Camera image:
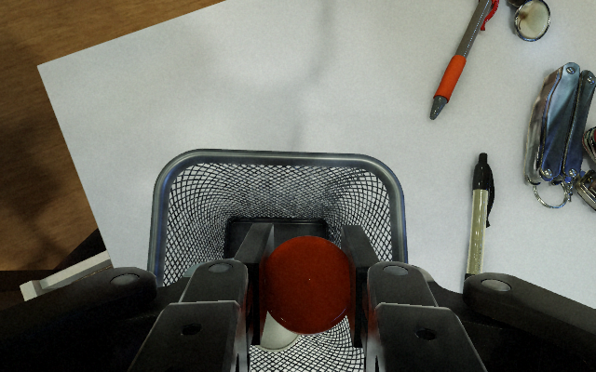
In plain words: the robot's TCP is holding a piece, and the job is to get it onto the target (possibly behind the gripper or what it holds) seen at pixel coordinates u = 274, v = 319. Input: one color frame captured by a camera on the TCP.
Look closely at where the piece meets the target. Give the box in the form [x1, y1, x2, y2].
[200, 162, 410, 372]
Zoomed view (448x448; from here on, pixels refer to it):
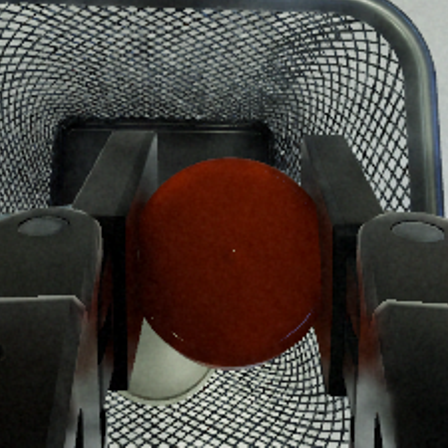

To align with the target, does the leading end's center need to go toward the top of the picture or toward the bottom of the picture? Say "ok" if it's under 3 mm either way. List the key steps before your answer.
Leading end at (229, 278), target at (159, 336)
Gap along the axis ≈ 20.9 mm
Pushed straight on, it lands at (217, 267)
Its miss has a component of 68.1 px toward the top of the picture
Scale that way ≈ 5.72 px/mm
Offset = 68.1 / 5.72 = 11.9 mm
=> down

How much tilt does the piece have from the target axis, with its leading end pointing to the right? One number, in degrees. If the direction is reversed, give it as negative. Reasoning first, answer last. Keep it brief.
Leading end at (229, 278)
20 mm back along its center line: (230, 260)
If it were straight, that would be at (245, 291)
The difference has a component of 14.3 px to the left
At about 7.49 px/mm, that's 14.3 / 7.49 = 1.9 mm
Its back end leans asin(1.9 / 20) = 5° that way, so its leading end points to the right
=> 5

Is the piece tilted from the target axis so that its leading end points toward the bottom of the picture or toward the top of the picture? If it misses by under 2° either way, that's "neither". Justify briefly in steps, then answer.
Leading end at (229, 278)
20 mm back along its center line: (230, 260)
If it were straight, that would be at (245, 291)
The difference has a component of 31.2 px toward the top of the picture
At about 7.8 px/mm, that's 31.2 / 7.8 = 4.0 mm
Its back end leans asin(4.0 / 20) = 12° that way, so its leading end points toward the bottom of the picture
=> down
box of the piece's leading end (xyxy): [143, 193, 315, 370]
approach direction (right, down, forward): [-0.08, 0.20, 0.98]
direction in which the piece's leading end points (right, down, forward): [0.02, 0.39, 0.92]
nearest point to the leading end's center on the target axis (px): (161, 358)
